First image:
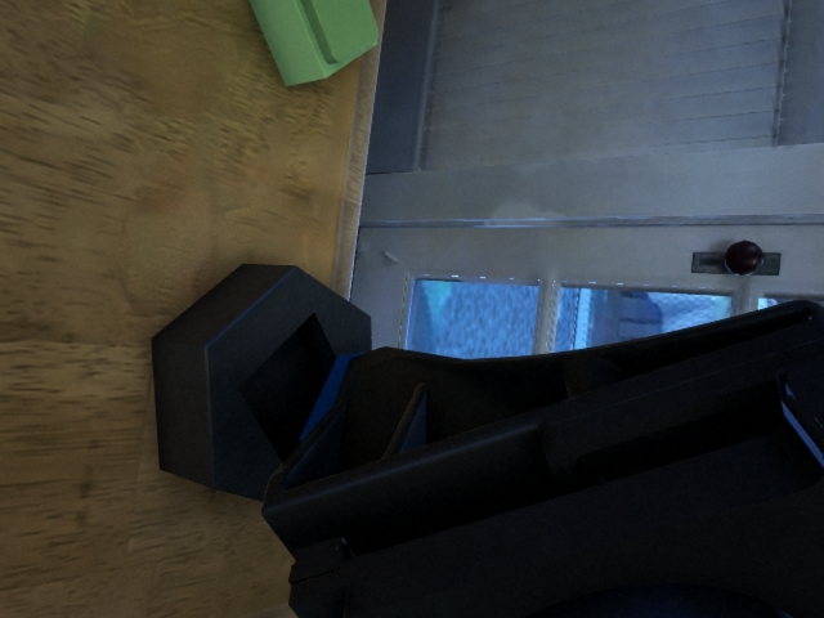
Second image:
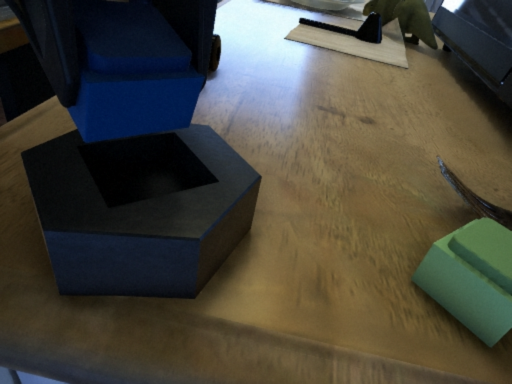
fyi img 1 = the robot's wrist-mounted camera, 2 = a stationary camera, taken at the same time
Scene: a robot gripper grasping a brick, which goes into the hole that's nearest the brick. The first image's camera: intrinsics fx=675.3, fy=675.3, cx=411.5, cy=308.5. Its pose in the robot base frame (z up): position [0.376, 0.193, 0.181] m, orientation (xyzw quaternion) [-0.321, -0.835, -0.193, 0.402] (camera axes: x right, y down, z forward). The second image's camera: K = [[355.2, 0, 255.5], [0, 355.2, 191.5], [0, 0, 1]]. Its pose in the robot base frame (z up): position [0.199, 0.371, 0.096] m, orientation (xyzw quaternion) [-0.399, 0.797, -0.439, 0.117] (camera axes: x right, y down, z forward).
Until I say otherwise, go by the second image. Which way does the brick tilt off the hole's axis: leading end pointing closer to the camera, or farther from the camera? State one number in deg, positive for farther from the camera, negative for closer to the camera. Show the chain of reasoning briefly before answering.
If it were straight, the brick would be seen about 66° from end-on
It's seen about 52° from end-on
Its rear end leans 66 - 52 = 14° closer to the camera, so its leading end points farther from the camera
=> 14
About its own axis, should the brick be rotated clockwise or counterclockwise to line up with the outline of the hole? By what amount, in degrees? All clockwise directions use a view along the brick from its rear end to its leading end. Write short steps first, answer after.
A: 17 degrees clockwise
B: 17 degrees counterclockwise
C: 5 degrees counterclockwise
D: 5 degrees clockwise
Across its leading end, its midline runs from (63, 104) to (167, 95)
Matched to the hole, that would run from (62, 101) to (168, 98)
So it's rolled about 5° counterclockwise
=> D
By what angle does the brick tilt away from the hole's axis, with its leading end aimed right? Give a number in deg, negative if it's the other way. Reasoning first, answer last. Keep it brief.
Leading end at (120, 99)
20 mm back along its center line: (126, 40)
If it were straight, that would be at (115, 31)
The difference has a component of 11.3 px right
At about 3.9 px/mm, that's 11.3 / 3.9 = 2.9 mm
Its rear end leans asin(2.9 / 20) = 8° that way, so its leading end points left
=> -8
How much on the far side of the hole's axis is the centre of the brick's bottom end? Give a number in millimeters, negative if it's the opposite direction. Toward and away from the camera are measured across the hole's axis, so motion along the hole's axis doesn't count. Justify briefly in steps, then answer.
The second image: leading end at (120, 99), hole at (147, 163)
The first image: leading end at (344, 432), hole at (302, 392)
Let g be the gap along the axis, d the offset away from the second image's camera, and s the offset to the right in the second image
s ≈ -7.5 mm
In the second image it looks 19.8 mm out along the axis: 0.84 g + 0.55 d + 0.02 s = 19.8
In the first image it looks 14.7 mm out along the axis: 0.7 g - 0.6 d - 0.38 s = 14.7
Solving: g = 20.8 mm, d = 4.5 mm
=> 4.5
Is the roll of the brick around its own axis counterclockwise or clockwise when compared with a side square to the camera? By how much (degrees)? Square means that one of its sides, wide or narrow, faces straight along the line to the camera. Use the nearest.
26 degrees counterclockwise
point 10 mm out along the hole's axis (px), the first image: (324, 397)
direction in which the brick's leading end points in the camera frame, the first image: [-0.88, 0.15, 0.44]
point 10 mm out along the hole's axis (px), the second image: (146, 138)
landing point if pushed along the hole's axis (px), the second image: (123, 156)
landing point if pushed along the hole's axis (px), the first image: (296, 420)
